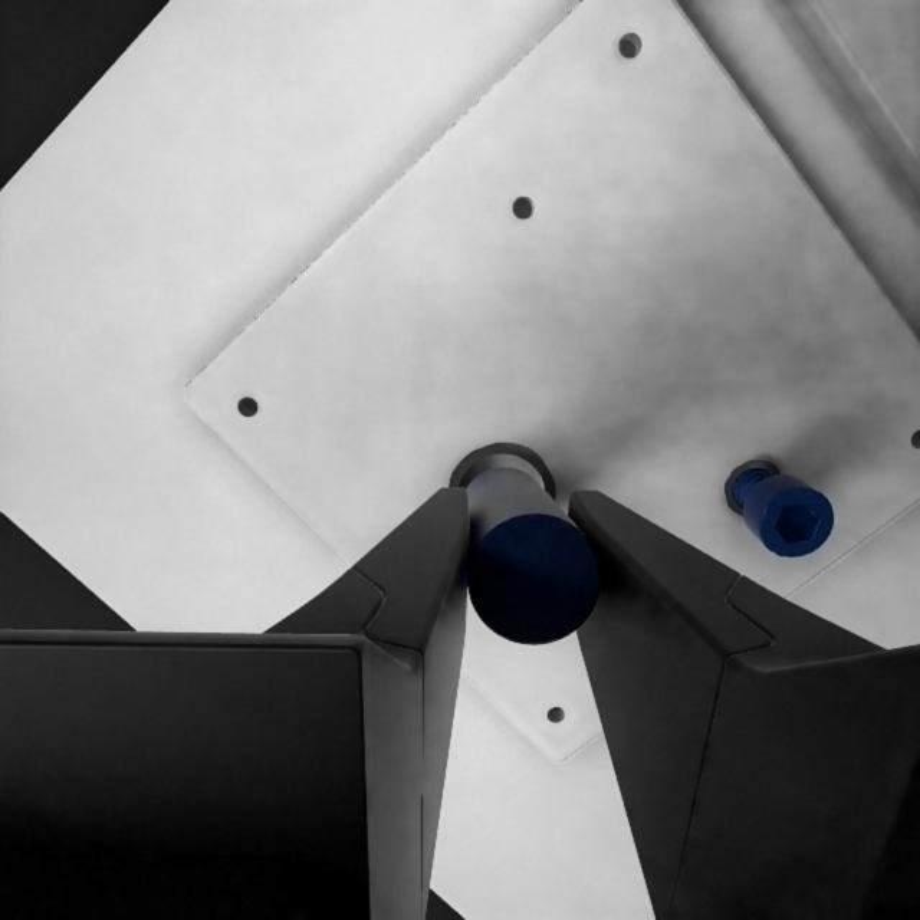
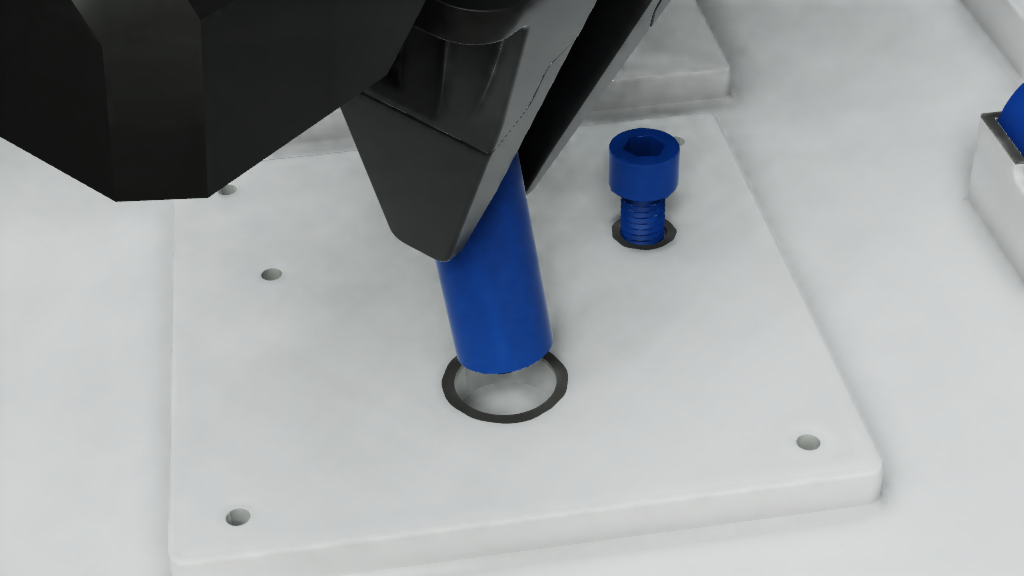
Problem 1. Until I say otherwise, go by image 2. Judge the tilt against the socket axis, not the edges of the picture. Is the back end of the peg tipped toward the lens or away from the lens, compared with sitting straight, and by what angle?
Away from the lens, 6.5°
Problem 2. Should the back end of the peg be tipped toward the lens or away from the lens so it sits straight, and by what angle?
Toward the lens, 6.5°
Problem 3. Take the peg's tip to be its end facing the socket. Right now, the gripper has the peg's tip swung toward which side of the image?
Right
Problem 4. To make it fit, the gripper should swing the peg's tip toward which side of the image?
Left
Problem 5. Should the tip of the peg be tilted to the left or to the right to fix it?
The tip should be tilted to the left.
